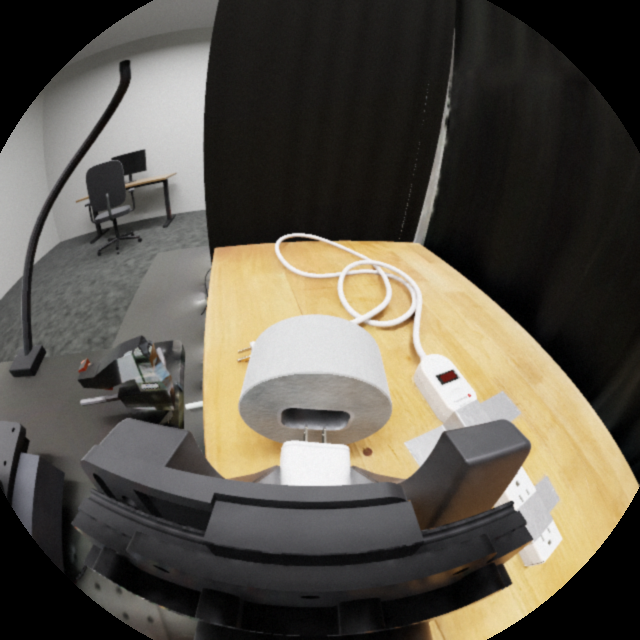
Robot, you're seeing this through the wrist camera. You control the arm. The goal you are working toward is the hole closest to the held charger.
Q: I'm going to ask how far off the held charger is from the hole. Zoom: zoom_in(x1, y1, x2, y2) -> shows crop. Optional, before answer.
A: zoom_in(260, 390, 380, 510)
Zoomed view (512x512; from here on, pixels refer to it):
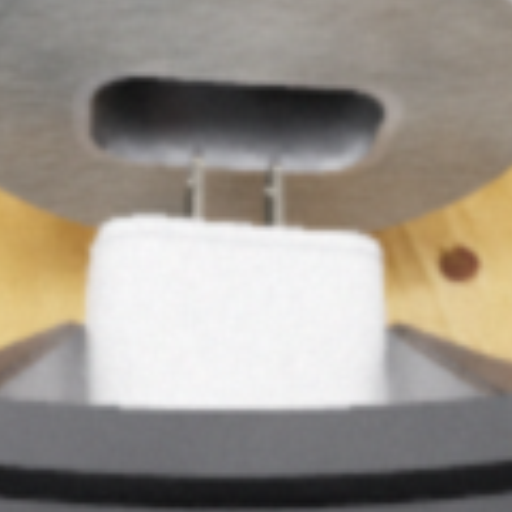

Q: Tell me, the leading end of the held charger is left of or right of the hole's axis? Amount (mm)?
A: left, 0.1 mm

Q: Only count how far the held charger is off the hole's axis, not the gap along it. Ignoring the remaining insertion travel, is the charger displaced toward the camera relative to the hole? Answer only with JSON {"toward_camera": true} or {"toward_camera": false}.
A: {"toward_camera": false}

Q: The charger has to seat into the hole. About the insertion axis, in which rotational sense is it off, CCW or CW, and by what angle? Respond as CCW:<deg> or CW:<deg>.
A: CW:7.5

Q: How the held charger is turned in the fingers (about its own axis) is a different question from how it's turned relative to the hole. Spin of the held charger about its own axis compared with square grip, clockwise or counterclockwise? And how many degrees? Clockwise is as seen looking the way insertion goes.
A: clockwise, 13.5°

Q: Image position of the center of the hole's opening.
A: (235, 129)

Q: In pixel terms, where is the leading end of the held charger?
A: (234, 162)

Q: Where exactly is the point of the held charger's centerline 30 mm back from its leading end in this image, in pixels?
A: (233, 339)

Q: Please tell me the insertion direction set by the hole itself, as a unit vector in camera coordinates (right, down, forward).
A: [0.00, -0.62, 0.78]

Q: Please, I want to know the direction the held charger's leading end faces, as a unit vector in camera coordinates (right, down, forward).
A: [-0.01, -0.64, 0.76]

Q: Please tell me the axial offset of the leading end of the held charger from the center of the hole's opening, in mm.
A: 2.1 mm

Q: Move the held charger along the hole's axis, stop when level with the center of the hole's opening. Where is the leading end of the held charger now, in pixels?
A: (234, 151)
